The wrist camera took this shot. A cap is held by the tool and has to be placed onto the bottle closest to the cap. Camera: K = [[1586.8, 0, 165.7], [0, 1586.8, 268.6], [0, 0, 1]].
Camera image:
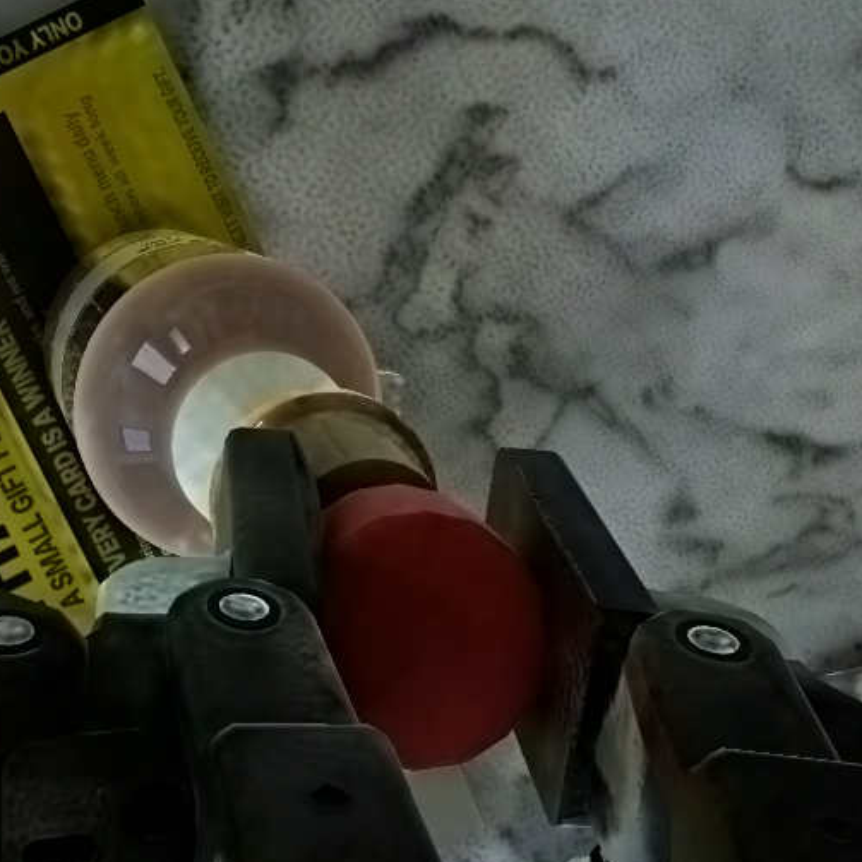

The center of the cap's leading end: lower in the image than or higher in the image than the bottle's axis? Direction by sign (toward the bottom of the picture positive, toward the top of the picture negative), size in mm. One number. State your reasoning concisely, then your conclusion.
Leading end at (393, 600), bottle at (369, 545)
Gap along the axis ≈ 5.1 mm
Pushed straight on, it lands at (379, 586)
Its miss has a component of 41.8 px toward the bottom of the picture
Scale that way ≈ 9.49 px/mm
Offset = 41.8 / 9.49 = 4.4 mm
Answer: 4.4
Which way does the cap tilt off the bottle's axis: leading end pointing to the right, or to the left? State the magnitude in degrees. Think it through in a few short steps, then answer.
Leading end at (393, 600)
10 mm back along its center line: (411, 629)
If it were straight, that would be at (422, 630)
The difference has a component of 10.6 px to the left
At about 10.28 px/mm, that's 10.6 / 10.28 = 1.0 mm
Its tail end leans asin(1.0 / 10) = 6° that way, so its leading end points to the right
Answer: Right, 6 degrees
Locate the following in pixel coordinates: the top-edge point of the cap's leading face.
(394, 483)
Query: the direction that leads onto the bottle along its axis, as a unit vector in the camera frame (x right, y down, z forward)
[-0.14, -0.07, 0.99]
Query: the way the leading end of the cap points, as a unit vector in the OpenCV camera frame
[-0.03, -0.06, 1.00]
